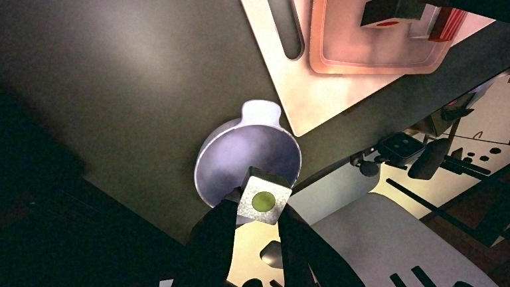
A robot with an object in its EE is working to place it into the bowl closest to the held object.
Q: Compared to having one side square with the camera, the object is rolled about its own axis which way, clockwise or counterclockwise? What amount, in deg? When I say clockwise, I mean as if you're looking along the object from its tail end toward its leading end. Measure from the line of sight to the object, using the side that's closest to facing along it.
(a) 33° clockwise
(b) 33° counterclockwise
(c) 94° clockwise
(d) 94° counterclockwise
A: a
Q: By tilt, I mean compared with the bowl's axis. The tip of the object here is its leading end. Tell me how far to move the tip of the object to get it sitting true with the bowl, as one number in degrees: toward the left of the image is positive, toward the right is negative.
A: 7°
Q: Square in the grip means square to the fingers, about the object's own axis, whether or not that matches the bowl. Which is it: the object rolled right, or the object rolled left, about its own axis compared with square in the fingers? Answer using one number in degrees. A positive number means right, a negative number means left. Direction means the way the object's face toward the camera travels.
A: 1
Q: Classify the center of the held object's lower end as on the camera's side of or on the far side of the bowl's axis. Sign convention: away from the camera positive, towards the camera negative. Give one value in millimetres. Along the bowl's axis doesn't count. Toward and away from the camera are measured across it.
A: -1.4
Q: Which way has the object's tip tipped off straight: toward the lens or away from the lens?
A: Away from the lens, by 15°.
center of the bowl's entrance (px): [252, 175]
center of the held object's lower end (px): [260, 188]
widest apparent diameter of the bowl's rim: 108 px
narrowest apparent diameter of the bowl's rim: 84 px
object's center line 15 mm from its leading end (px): [262, 197]
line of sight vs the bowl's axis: 40°
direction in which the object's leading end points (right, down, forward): [-0.08, -0.25, 0.97]
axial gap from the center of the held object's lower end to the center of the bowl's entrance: 24.0 mm
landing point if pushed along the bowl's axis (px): [253, 173]
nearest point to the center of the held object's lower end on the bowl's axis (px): [258, 190]
